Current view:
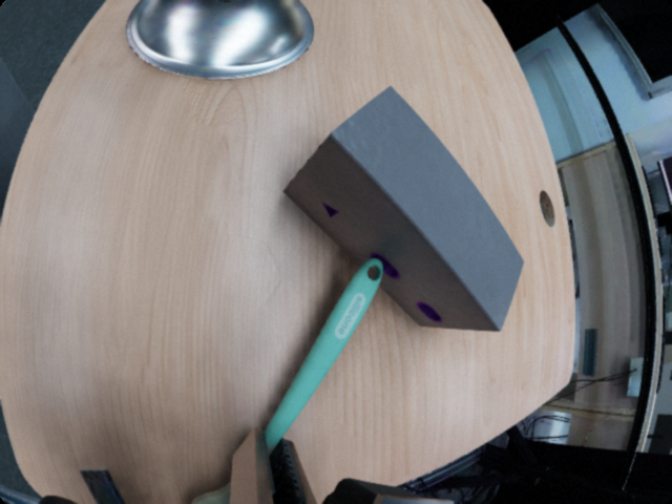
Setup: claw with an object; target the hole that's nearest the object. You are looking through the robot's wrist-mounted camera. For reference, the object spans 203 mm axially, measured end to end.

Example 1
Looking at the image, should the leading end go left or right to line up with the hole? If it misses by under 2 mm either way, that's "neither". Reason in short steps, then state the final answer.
Leading end at (378, 260), hole at (385, 266)
Gap along the axis ≈ 0.4 mm
Pushed straight in, it lands at (378, 259)
Its miss has a component of 8.9 px left
Scale that way ≈ 1.93 px/mm
Offset = 8.9 / 1.93 = 4.6 mm
=> right
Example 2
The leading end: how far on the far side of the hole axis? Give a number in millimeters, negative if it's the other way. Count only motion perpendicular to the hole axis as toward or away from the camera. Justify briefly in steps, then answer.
Leading end at (378, 260), hole at (385, 266)
Gap along the axis ≈ 0.4 mm
Pushed straight in, it lands at (378, 259)
Its miss has a component of 1.9 px to the near side
Scale that way ≈ 0.88 px/mm
Offset = 1.9 / 0.88 = 2.2 mm
=> -2.2
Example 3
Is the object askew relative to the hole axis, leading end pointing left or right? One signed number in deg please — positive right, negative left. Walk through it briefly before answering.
Leading end at (378, 260)
50 mm back along its center line: (328, 346)
If it were straight, that would be at (320, 340)
The difference has a component of 9.8 px right
At about 2.15 px/mm, that's 9.8 / 2.15 = 4.6 mm
Its rear end leans asin(4.6 / 50) = 5° that way, so its leading end points left
=> -5
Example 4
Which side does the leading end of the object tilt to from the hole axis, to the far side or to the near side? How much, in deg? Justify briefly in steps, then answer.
If it were straight, the object would be seen about 63° from end-on
It's seen about 70° from end-on
Its rear end leans 70 - 63 = 7° to the far side, so its leading end points to the near side
=> 7 deg to the near side
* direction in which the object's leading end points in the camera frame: [0.50, -0.81, 0.29]
